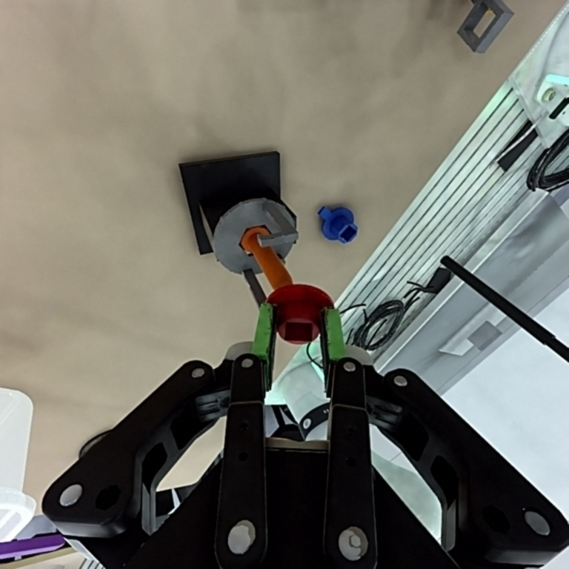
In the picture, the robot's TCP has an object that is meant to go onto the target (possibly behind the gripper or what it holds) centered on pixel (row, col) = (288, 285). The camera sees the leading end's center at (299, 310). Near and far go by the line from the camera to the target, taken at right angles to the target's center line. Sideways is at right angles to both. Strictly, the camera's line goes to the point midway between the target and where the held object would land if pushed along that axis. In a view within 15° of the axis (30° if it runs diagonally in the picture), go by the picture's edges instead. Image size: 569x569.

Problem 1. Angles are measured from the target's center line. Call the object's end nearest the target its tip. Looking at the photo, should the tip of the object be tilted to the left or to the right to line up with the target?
To the left.

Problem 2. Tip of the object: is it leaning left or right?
Right.

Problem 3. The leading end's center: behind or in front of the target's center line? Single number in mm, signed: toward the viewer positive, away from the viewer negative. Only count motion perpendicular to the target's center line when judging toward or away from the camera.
0.1
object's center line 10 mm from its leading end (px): (298, 323)
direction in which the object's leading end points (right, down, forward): [0.06, -0.65, 0.76]
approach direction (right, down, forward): [-0.37, -0.60, 0.70]

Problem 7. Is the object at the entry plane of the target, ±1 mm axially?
no
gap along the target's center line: 20.7 mm
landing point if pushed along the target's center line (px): (285, 287)
